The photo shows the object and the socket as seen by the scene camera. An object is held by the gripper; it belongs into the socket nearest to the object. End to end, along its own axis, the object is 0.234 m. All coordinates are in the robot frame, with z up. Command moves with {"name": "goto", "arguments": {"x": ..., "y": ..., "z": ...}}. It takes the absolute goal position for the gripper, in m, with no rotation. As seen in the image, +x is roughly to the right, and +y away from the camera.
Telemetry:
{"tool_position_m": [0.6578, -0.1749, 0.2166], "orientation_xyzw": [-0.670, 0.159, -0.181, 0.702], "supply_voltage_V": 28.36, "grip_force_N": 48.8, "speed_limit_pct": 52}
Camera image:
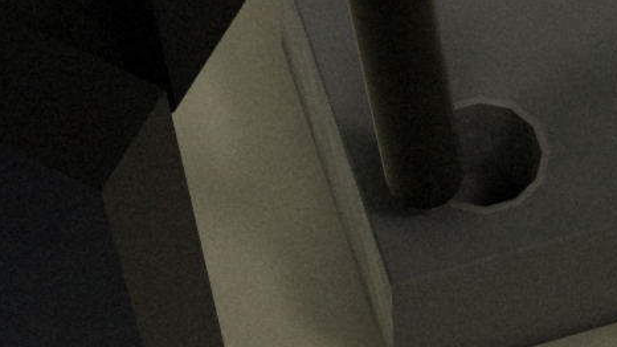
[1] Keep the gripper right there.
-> {"name": "goto", "arguments": {"x": 0.6578, "y": -0.1749, "z": 0.2166}}

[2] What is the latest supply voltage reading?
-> 28.36 V
